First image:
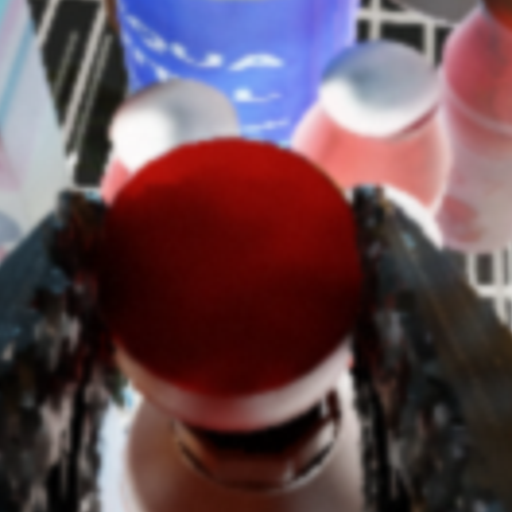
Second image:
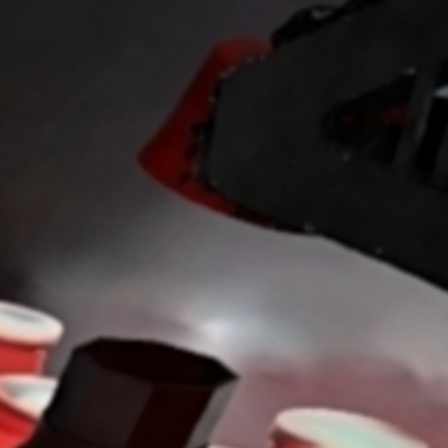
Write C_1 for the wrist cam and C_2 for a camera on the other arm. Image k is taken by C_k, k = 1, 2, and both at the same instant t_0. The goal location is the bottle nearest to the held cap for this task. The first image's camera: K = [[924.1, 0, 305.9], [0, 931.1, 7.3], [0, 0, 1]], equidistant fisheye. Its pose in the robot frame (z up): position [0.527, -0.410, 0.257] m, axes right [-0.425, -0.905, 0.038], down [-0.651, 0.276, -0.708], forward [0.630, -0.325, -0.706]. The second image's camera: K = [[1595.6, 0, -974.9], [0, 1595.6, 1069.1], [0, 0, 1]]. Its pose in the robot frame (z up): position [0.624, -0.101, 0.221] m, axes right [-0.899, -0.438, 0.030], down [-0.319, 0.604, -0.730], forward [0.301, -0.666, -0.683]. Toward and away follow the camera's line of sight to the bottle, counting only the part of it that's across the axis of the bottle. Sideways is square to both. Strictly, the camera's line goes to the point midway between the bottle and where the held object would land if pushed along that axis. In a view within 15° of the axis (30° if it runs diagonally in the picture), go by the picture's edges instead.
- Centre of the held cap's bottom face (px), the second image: [237, 189]

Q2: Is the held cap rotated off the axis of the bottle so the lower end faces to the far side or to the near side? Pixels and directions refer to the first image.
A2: Far side

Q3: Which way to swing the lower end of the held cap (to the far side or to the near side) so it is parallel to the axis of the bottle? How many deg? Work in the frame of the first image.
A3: 10 deg to the near side

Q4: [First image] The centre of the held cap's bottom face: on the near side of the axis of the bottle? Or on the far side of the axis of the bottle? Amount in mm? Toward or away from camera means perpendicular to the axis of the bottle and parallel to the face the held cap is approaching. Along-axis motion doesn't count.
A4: 0.2 mm to the near side
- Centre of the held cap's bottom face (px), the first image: [232, 302]
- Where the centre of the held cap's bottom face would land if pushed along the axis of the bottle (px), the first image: [238, 384]
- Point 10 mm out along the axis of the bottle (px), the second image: [186, 297]

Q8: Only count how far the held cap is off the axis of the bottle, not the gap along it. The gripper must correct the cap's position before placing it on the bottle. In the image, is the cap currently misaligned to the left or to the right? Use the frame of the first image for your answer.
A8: To the left
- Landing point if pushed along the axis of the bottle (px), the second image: [150, 365]
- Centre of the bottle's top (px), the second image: [154, 361]
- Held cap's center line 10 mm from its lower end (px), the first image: [230, 276]
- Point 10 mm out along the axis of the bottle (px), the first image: [252, 354]
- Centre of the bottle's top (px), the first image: [253, 382]
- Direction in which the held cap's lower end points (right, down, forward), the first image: [-0.05, 0.57, 0.82]

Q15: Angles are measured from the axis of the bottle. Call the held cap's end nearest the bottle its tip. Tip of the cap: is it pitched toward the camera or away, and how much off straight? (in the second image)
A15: Away, 2°

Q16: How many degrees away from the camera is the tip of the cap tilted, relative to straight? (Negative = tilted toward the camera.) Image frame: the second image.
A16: 2°
